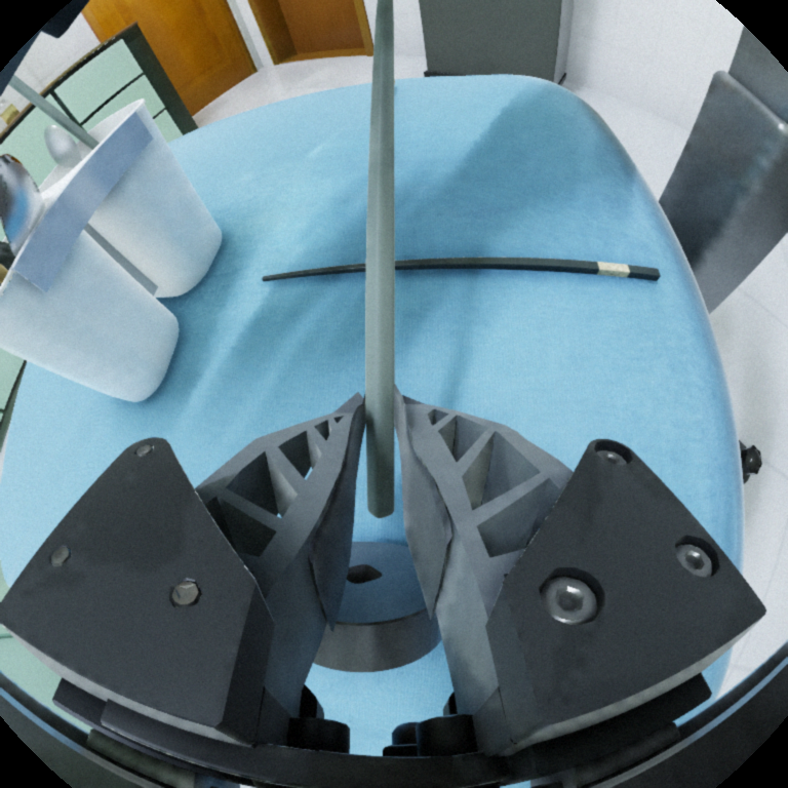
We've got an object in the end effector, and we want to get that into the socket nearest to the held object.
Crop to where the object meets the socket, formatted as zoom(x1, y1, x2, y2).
zoom(280, 420, 490, 630)
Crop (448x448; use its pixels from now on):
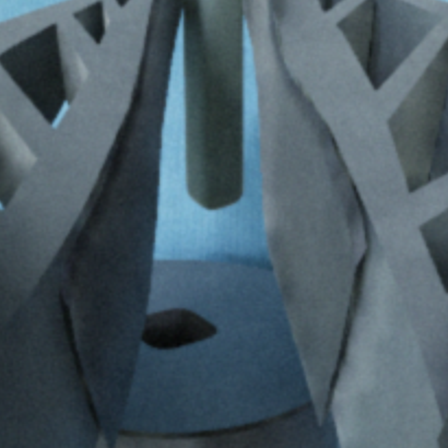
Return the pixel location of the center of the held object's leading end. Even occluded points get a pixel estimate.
x=214, y=199
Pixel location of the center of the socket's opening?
x=171, y=327
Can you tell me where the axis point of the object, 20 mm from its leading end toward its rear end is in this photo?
x=213, y=68
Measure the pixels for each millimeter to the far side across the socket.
2.9
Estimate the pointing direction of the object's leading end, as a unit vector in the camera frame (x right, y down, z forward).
[0.00, 0.98, 0.19]
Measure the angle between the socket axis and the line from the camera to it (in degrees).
62°
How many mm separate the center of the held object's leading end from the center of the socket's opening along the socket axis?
22.4 mm
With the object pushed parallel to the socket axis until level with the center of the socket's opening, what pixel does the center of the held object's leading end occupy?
x=215, y=337
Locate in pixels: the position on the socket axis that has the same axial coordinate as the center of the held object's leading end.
x=169, y=192
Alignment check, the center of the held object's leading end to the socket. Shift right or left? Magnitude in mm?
Left, 6.6 mm
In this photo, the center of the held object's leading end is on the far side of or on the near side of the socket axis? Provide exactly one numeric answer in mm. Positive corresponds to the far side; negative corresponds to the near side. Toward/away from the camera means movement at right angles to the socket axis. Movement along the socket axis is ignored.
-3.3
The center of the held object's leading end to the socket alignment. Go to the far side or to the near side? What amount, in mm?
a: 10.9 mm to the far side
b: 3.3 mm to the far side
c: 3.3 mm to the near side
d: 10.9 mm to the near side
b
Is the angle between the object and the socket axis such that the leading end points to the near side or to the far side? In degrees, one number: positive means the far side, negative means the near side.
+12
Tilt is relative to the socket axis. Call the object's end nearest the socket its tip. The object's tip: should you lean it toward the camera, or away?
toward
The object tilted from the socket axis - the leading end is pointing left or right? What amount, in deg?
Right, 1°
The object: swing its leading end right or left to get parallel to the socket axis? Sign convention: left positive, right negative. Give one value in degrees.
+1
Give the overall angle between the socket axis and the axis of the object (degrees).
12°
